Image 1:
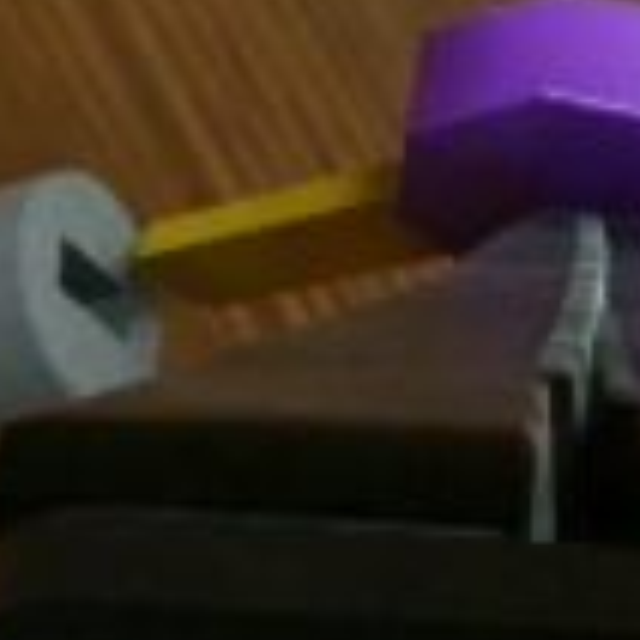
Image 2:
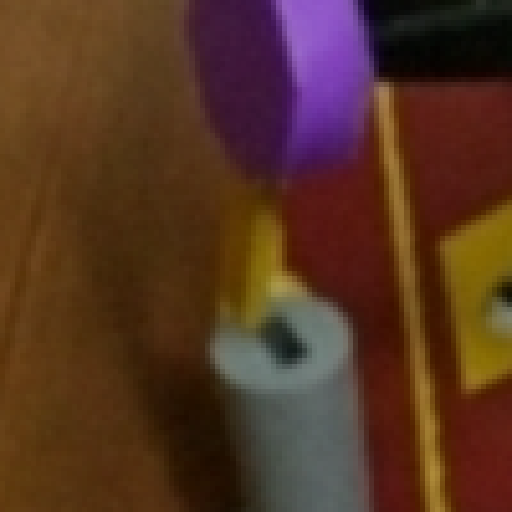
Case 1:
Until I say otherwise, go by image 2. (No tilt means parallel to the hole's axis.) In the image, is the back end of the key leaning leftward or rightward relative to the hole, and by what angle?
Rightward, 12°
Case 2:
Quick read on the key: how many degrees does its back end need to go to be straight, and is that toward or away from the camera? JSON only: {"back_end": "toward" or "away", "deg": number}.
{"back_end": "away", "deg": 8}
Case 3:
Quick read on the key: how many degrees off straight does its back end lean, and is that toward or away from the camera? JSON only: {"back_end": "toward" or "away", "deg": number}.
{"back_end": "toward", "deg": 8}
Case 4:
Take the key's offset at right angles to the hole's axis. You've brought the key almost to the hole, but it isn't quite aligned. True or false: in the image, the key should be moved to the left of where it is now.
False
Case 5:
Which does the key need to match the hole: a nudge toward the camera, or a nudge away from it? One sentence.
It needs a nudge toward the camera.
